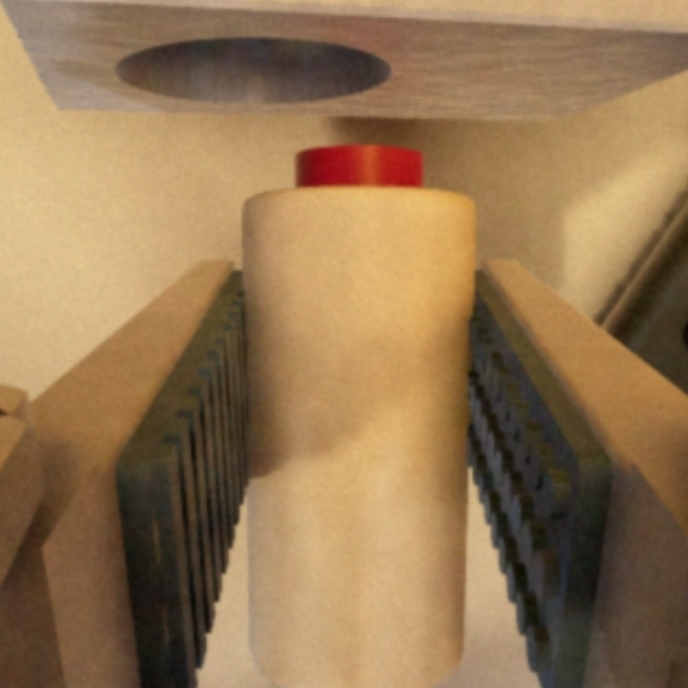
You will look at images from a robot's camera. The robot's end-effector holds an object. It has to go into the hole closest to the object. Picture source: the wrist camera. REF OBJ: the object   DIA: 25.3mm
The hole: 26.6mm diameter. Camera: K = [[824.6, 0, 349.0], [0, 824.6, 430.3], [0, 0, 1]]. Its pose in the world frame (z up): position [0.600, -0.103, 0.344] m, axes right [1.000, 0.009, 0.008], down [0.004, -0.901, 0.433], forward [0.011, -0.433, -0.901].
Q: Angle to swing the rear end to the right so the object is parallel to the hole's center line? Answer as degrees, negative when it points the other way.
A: +1
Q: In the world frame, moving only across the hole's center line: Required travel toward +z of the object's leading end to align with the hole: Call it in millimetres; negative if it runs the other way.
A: +7
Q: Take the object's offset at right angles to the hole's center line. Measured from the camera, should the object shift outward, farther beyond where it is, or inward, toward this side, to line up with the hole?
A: Inward
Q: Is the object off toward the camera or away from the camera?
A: away from the camera
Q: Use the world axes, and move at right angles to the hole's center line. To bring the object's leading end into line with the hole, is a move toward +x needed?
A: no
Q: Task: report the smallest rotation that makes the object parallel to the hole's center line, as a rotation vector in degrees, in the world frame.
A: [1, 0, 1]
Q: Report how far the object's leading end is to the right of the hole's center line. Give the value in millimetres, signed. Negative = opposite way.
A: +10
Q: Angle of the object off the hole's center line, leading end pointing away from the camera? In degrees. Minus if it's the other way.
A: +1
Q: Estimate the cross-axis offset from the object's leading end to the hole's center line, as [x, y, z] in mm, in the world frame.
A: [-10.1, 1.5, 6.7]
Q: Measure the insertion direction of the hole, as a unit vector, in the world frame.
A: [-0.03, 0.97, -0.26]
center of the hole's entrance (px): (255, 76)
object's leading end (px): (358, 156)
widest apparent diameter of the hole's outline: 277 px
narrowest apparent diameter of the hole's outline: 66 px
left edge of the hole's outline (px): (118, 77)
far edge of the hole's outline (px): (263, 103)
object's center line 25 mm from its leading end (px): (357, 387)
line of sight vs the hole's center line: 77 deg
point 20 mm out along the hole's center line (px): (263, 283)
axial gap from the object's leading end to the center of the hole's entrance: 7 mm
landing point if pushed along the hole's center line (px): (357, 89)
